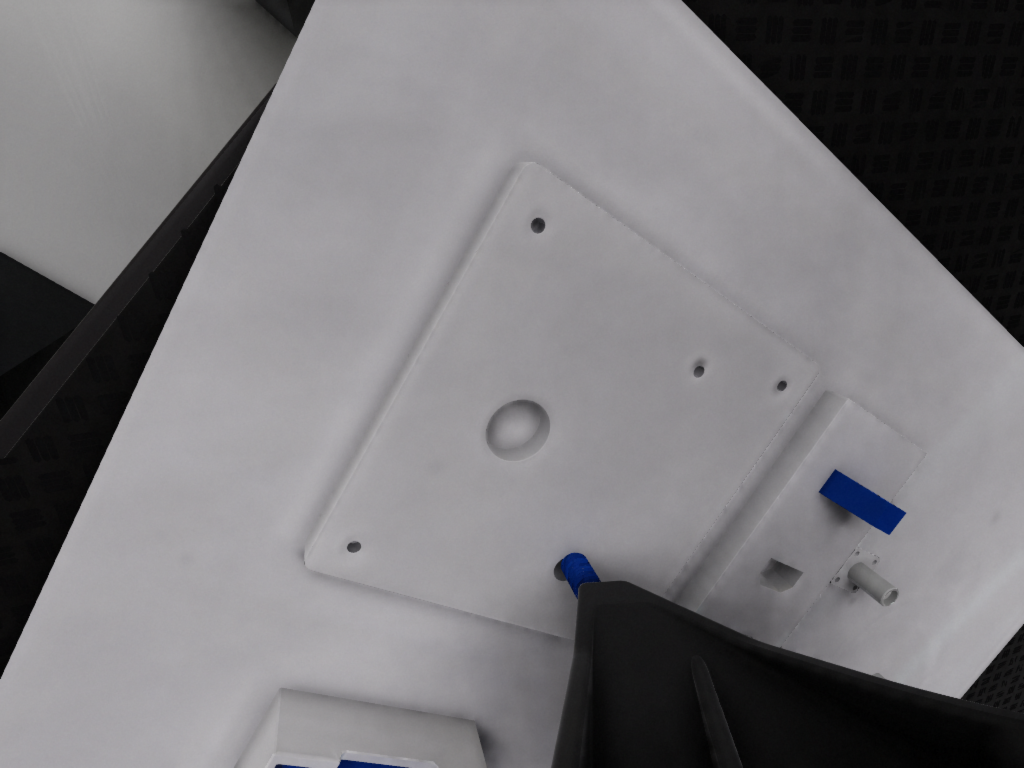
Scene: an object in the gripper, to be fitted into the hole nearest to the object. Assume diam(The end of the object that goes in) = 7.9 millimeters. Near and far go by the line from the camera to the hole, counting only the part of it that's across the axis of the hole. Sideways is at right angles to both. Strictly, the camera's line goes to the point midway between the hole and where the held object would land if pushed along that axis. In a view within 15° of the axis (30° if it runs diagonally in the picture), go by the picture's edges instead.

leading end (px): (573, 563)
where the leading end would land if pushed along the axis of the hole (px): (571, 560)
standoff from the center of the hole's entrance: 1.6 mm
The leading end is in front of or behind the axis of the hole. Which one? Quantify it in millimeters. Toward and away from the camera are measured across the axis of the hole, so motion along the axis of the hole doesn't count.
in front, 2.1 mm
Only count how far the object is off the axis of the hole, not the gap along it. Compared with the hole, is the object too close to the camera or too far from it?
Too close
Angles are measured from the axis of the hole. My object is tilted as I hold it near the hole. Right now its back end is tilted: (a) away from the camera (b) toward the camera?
b
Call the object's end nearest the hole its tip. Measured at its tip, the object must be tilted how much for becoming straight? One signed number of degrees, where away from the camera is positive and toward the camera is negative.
-8°
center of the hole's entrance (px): (567, 569)
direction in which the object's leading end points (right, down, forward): [-0.22, -0.25, 0.94]
